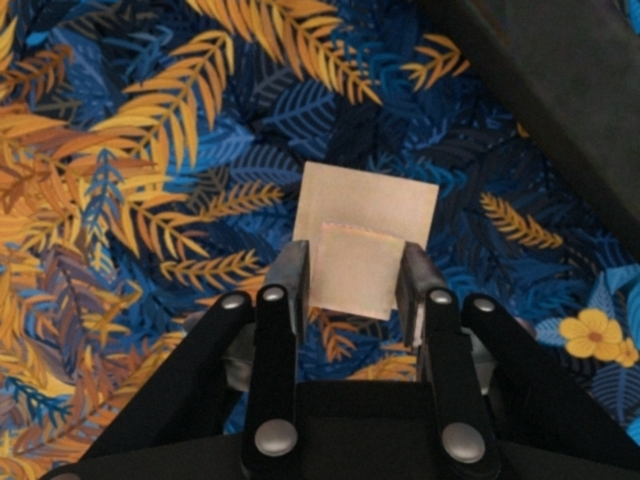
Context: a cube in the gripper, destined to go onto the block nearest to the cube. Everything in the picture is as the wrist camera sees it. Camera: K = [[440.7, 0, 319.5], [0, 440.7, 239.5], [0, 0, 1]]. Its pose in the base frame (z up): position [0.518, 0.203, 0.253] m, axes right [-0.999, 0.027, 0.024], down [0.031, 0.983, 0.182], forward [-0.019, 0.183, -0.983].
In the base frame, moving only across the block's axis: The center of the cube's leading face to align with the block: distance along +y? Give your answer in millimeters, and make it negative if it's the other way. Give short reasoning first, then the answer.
Move right ≈ 4.2 mm, along [-1.00, 0.03, 0.00]
Move down in the image ≈ -5.8 mm, along [0.03, 1.00, 0.00]
y: 4.2 × 0.03 + -5.8 × 1.0 = -5.7 mm
So: -5.7

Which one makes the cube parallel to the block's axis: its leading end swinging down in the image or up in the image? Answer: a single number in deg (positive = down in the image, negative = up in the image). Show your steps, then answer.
Leading end at (354, 259)
20 mm back along its center line: (355, 267)
If it were straight, that would be at (359, 271)
The difference has a component of 3.9 px up in the image
At about 2.6 px/mm, that's 3.9 / 2.6 = 1.5 mm
Its back end leans asin(1.5 / 20) = 4° that way, so its leading end points down in the image
So: -4

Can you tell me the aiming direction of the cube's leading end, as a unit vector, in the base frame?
[-0.08, 0.08, -0.99]

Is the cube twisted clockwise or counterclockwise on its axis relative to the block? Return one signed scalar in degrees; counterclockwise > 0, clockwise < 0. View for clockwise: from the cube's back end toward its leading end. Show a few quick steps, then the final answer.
Across its leading end, its midline runs from (319, 253) to (389, 266)
Matched to the block, that would run from (319, 253) to (389, 266)
So it's rolled about 0°
So: 0

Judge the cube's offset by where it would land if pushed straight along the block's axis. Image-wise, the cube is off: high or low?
Low

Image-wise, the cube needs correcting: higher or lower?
Higher

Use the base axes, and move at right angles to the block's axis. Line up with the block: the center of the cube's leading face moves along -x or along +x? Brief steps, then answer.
Move right ≈ 4.2 mm, along [-1.00, 0.03, 0.00]
Move down in the image ≈ -5.8 mm, along [0.03, 1.00, 0.00]
x: 4.2 × -1.0 + -5.8 × 0.03 = -4.4 mm
So: -x

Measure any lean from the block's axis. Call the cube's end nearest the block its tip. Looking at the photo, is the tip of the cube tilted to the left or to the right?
To the right.

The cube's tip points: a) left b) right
b

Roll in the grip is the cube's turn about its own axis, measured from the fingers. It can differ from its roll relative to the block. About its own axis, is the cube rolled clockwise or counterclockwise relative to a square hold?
clockwise

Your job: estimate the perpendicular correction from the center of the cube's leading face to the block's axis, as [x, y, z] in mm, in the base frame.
[-4.4, -5.6, 0.0]

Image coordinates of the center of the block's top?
(360, 239)

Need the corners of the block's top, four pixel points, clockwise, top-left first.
(305, 161), (440, 185), (412, 312), (283, 292)

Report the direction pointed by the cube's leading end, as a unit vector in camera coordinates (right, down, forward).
[0.06, -0.11, 0.99]

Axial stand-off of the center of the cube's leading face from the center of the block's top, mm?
Hard to tell when looking along the axis: about 5 to 26 mm. A look from the side would help.

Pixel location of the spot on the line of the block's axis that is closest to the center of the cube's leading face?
(364, 246)

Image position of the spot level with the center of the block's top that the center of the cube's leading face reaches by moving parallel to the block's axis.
(350, 252)
